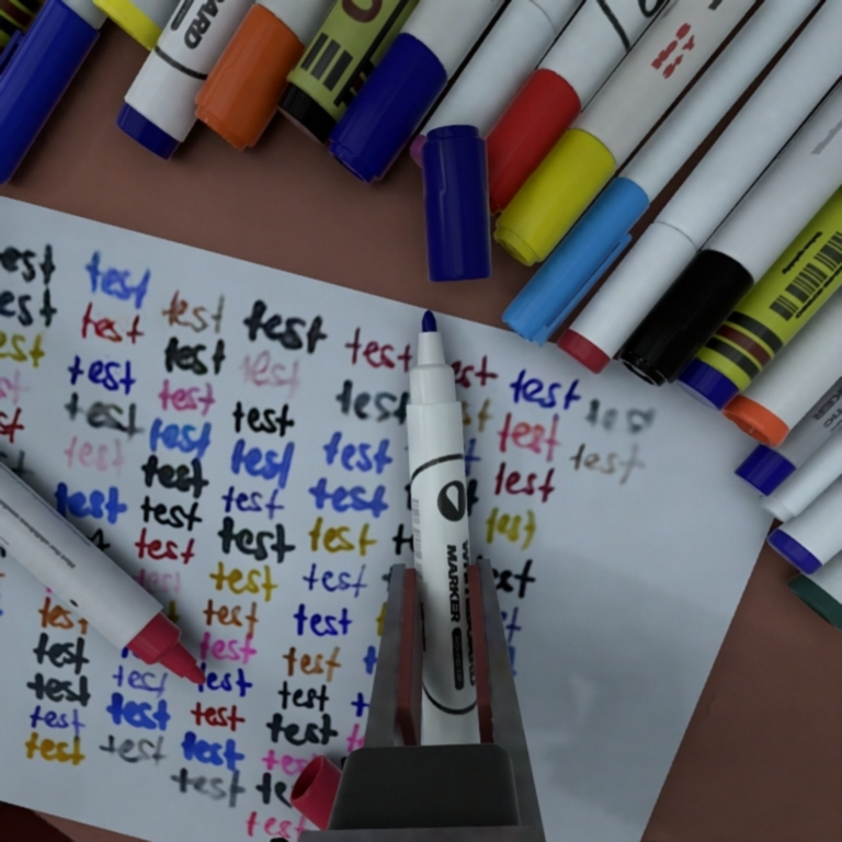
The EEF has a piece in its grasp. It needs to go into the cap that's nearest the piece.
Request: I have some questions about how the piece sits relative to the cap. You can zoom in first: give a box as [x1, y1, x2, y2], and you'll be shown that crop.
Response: [340, 230, 540, 430]
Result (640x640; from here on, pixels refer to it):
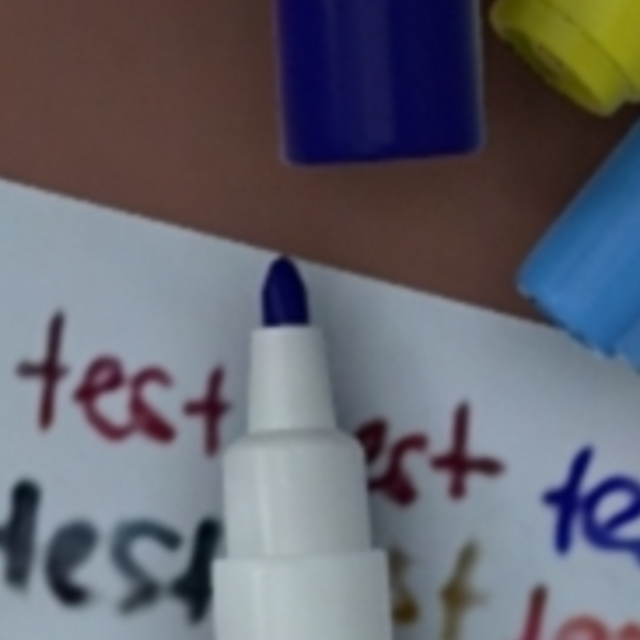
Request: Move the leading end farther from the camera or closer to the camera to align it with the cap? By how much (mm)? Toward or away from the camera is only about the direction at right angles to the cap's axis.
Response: Hard to tell from this view: probably between 37 mm closer and 7 mm closer. I'd look again from closer, or from another side.
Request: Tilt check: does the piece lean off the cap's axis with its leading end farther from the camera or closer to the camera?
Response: Farther
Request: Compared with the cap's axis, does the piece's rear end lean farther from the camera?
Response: No
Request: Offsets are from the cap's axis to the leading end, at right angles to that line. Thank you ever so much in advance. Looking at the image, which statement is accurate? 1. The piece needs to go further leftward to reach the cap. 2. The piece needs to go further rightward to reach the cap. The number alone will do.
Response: 2
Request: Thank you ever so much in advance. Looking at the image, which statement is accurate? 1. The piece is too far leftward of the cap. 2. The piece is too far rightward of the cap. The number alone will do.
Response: 1
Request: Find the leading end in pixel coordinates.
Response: (281, 254)
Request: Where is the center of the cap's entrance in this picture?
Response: (382, 158)
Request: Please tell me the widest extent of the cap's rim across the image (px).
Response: 166
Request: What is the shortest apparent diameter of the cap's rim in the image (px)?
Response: 5
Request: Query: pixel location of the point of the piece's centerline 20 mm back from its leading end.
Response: (294, 478)
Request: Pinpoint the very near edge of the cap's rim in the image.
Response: (385, 160)
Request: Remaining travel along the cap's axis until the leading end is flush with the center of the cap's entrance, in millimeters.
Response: 8 mm
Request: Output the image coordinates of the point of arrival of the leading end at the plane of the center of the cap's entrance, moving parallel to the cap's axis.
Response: (276, 162)
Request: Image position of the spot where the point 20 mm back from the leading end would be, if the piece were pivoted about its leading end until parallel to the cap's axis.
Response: (295, 474)
